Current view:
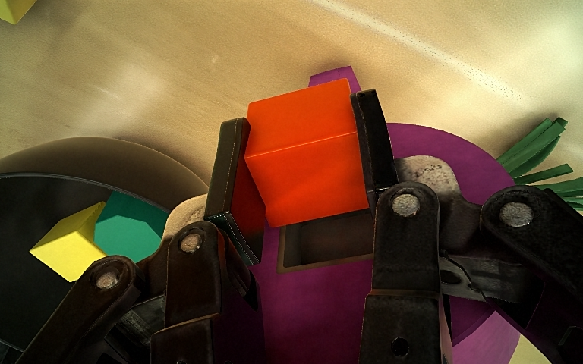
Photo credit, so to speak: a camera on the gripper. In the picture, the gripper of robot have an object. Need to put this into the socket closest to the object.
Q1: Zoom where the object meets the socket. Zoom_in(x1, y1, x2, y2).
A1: zoom_in(190, 40, 470, 320)
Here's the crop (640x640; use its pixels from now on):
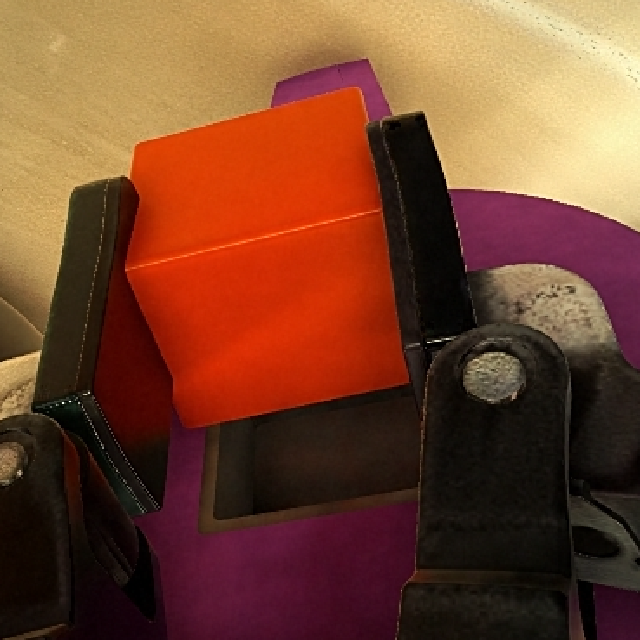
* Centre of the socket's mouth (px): (338, 406)
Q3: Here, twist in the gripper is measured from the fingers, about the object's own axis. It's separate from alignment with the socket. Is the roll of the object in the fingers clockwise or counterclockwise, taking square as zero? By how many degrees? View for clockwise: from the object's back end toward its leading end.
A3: Counterclockwise, 3 deg
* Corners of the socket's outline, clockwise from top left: (225, 351), (448, 305), (481, 477), (212, 521)
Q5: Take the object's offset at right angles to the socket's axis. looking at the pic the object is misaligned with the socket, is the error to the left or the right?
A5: to the left
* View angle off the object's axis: 52 deg
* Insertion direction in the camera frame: [0.30, 0.75, 0.60]
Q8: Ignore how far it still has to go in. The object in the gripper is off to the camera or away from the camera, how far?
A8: Away from the camera, 10.0 mm.
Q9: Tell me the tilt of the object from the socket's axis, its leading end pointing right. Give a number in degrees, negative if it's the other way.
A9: -1
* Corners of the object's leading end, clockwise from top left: (191, 292), (396, 244), (428, 383), (184, 434)
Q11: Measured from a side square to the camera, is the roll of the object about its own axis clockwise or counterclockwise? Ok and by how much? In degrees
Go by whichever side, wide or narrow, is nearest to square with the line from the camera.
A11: Clockwise, 8 deg
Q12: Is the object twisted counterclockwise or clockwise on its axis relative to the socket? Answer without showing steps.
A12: Counterclockwise
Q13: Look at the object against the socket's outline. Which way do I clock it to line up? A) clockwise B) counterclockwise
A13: A
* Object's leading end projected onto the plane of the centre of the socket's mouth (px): (309, 366)
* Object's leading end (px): (297, 333)
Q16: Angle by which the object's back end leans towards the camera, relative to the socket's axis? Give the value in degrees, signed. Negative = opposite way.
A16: 0
